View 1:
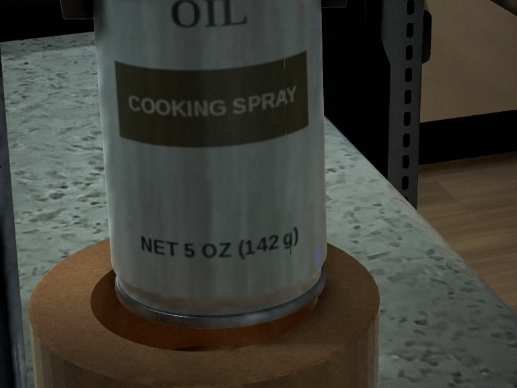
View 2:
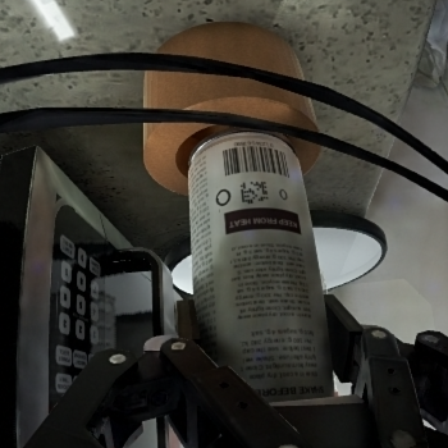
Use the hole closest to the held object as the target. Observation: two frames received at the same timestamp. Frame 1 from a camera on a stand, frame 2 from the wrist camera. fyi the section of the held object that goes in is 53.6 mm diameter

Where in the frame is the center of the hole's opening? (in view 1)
(204, 294)
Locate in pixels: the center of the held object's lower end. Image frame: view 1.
(220, 284)
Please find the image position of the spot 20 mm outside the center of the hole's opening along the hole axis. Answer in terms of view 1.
(201, 222)
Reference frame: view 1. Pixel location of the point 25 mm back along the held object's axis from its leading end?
(216, 190)
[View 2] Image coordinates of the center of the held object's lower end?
(242, 161)
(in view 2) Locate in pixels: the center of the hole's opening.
(233, 158)
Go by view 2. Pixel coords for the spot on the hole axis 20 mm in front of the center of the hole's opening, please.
(237, 193)
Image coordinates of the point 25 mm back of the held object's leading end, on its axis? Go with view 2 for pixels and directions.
(248, 204)
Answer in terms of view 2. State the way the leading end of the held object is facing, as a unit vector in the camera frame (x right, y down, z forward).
[-0.03, -0.94, 0.33]
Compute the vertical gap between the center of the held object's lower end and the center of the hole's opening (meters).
0.002
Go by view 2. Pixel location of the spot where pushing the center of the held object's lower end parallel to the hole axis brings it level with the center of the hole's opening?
(242, 157)
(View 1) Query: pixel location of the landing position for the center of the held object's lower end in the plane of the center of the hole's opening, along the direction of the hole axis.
(221, 292)
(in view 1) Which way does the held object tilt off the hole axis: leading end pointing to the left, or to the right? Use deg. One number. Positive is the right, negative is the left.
1
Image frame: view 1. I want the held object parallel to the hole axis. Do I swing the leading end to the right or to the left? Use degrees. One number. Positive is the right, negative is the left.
-1
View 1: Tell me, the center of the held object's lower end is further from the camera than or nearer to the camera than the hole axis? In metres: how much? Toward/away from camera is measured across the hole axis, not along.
0.001 m further
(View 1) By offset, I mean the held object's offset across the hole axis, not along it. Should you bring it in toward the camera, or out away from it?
In toward the camera
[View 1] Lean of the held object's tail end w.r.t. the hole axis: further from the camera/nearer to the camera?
further
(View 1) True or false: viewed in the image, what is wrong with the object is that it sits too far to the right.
True
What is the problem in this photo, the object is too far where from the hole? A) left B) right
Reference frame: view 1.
B
